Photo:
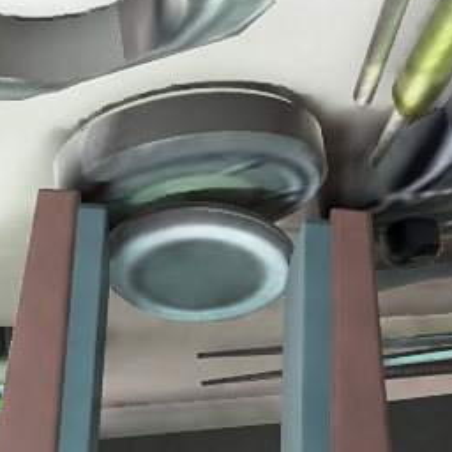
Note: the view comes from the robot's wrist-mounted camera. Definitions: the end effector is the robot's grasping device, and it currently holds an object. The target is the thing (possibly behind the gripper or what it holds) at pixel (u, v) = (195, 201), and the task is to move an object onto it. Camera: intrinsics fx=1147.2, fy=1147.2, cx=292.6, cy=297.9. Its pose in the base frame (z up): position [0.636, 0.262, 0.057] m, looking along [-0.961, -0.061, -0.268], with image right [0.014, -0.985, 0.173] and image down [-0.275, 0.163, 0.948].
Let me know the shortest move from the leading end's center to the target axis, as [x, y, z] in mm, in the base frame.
[6.6, -0.6, 0.0]
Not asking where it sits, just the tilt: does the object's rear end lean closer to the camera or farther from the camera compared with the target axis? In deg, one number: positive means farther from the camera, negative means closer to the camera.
-17
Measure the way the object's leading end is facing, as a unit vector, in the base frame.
[-0.28, -0.15, -0.95]
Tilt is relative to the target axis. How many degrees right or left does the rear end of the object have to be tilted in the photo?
9° right.
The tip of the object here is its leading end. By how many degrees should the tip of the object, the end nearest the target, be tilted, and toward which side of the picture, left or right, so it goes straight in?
9° to the left
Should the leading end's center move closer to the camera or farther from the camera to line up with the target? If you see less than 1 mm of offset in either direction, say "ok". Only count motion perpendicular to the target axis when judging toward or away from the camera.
Closer
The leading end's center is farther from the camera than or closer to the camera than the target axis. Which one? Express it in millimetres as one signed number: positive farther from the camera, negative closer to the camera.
7
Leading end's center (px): (199, 255)
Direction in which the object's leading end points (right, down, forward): [-0.02, -0.84, 0.54]
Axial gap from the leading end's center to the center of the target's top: 5 mm
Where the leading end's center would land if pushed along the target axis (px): (194, 221)
